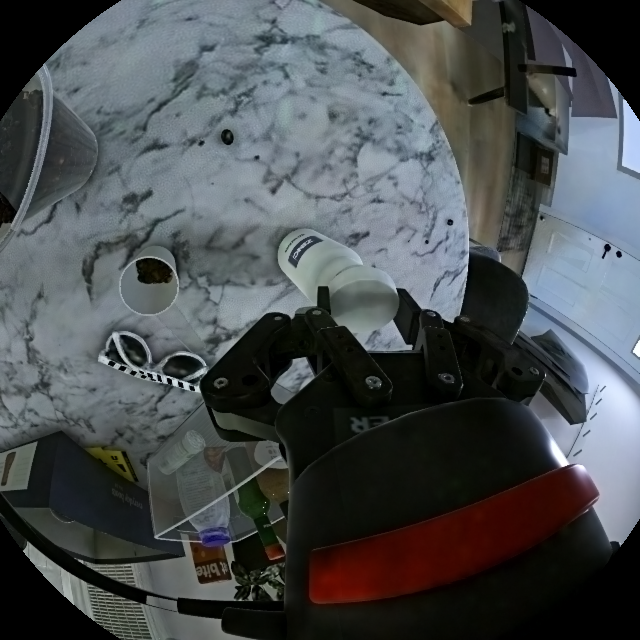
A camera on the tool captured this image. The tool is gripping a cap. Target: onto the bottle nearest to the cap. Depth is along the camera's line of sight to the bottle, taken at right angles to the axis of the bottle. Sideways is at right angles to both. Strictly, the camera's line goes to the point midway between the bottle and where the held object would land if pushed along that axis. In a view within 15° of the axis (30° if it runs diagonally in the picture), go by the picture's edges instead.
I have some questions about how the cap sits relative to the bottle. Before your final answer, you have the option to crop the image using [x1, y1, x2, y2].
[280, 210, 430, 360]
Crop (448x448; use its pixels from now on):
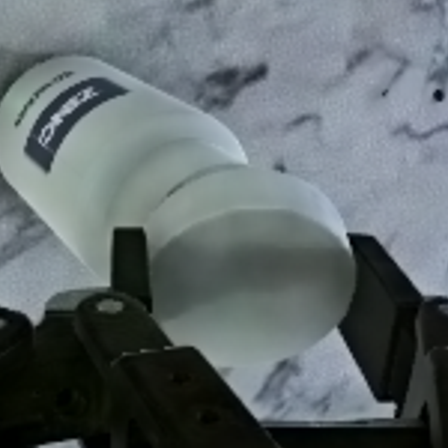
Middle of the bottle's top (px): (214, 243)
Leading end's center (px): (242, 254)
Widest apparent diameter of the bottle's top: 169 px
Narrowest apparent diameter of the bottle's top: 126 px
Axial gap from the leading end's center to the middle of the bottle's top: 0.0135 m
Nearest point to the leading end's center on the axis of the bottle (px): (246, 268)
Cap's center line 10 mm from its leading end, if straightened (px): (268, 274)
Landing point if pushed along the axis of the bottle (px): (210, 229)
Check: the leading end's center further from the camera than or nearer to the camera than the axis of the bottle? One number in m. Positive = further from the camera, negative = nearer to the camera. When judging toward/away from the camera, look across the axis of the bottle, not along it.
-0.0037
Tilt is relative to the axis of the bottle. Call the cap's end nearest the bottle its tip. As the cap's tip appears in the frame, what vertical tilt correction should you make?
Tip tilted down
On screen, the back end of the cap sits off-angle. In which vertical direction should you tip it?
Up
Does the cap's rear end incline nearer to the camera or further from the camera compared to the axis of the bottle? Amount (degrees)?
10.8° nearer
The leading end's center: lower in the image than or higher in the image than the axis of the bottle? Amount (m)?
0.0019 m higher
